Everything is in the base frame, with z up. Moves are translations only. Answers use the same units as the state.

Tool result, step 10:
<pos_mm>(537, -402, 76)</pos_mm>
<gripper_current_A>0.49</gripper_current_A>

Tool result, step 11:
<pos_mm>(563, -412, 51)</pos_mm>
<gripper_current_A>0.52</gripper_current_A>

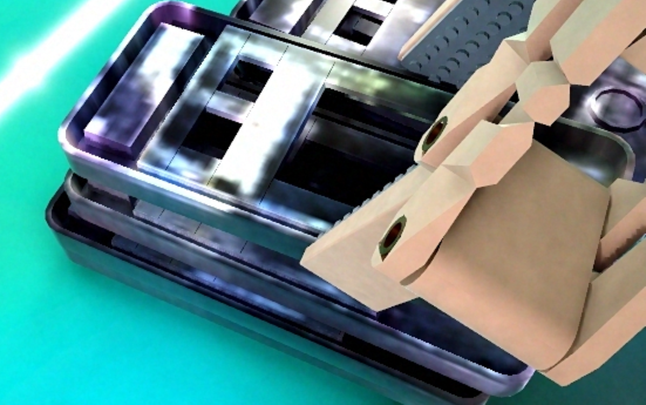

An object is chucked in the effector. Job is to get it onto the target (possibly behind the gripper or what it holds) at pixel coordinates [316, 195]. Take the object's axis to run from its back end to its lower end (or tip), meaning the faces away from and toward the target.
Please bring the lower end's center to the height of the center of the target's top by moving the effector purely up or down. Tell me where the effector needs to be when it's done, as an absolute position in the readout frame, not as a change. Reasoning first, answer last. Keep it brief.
Now at (563, -412, 51)
Move by (0, 0, -12)
x: 563 + 0 = 563
y: -412 + 0 = -412
z: 51 - 12 = 39
Final answer: (563, -412, 39)

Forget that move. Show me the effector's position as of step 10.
(537, -402, 76)

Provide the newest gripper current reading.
0.52 A

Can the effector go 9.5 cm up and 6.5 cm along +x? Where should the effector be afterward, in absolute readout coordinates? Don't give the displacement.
(628, -412, 146)
